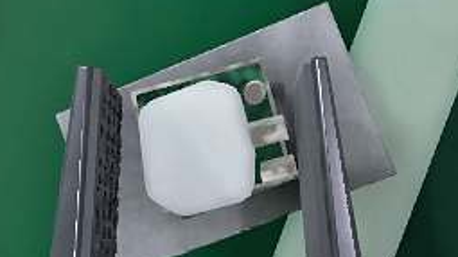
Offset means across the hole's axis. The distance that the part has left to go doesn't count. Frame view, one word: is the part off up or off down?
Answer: up

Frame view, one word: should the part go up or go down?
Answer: down

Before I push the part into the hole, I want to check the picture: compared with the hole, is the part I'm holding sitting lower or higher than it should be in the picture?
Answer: higher

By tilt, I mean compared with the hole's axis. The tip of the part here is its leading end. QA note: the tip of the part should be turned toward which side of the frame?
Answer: Right

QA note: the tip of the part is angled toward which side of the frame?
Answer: Left

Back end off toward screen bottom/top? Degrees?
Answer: Toward screen bottom, 3°

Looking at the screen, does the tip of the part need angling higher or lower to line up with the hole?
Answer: Lower

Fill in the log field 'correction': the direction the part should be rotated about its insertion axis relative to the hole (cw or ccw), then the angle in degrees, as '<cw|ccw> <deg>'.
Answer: ccw 7

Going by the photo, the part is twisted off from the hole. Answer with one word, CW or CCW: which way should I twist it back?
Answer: CCW

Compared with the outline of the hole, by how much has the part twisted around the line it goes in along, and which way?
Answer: Clockwise, 7°.

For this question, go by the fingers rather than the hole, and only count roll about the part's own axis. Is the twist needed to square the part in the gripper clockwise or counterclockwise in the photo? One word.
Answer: clockwise

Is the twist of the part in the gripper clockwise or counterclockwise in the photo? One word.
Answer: counterclockwise
